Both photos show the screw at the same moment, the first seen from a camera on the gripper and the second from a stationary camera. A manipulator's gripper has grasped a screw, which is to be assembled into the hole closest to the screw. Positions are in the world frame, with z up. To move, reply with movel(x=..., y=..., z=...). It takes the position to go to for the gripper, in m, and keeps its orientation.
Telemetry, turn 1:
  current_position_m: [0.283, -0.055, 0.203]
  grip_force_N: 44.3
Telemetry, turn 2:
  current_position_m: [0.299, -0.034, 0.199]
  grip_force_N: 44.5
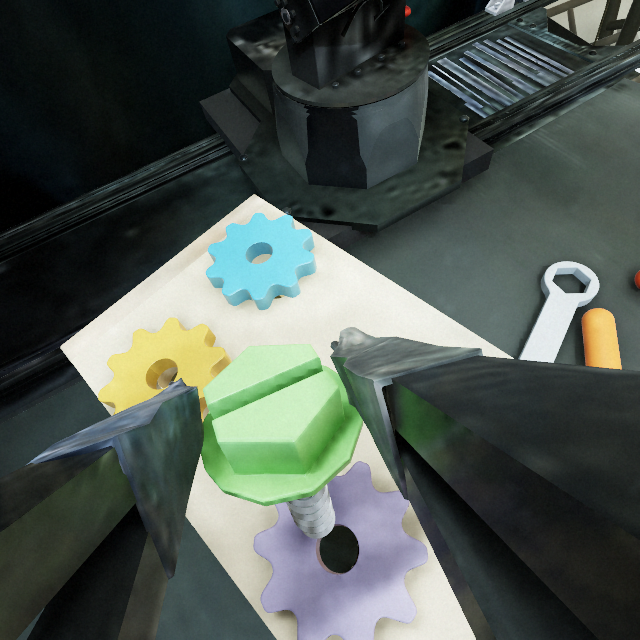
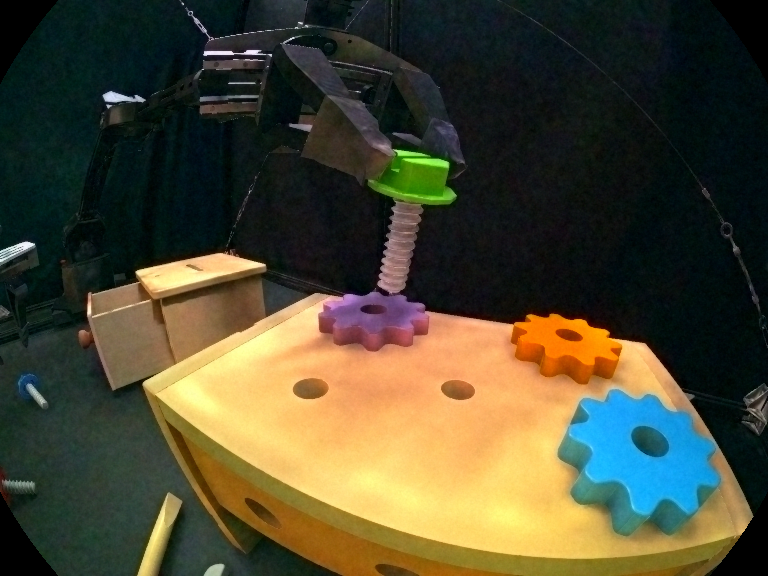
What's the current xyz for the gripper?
[0.299, -0.034, 0.199]
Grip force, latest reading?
44.5 N
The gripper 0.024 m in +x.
movel(x=0.323, y=-0.034, z=0.199)
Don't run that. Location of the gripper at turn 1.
[0.283, -0.055, 0.203]
